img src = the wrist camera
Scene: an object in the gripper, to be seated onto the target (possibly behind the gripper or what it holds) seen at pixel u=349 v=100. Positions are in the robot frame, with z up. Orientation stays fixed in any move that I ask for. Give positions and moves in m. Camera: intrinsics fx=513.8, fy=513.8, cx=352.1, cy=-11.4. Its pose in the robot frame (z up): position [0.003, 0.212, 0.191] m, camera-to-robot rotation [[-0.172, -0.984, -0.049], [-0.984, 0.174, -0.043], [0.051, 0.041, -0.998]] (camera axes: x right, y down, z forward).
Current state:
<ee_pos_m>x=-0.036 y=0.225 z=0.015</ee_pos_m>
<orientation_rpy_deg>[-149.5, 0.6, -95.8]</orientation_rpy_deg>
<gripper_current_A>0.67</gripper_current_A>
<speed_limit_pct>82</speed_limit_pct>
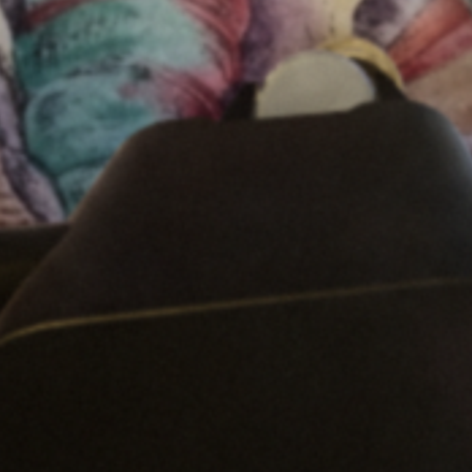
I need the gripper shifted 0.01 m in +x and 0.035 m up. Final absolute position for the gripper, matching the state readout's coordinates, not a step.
x=-0.026 y=0.225 z=0.050

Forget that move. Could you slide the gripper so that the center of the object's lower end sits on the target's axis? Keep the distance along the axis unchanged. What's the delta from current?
x=0.000 y=-0.011 z=0.000
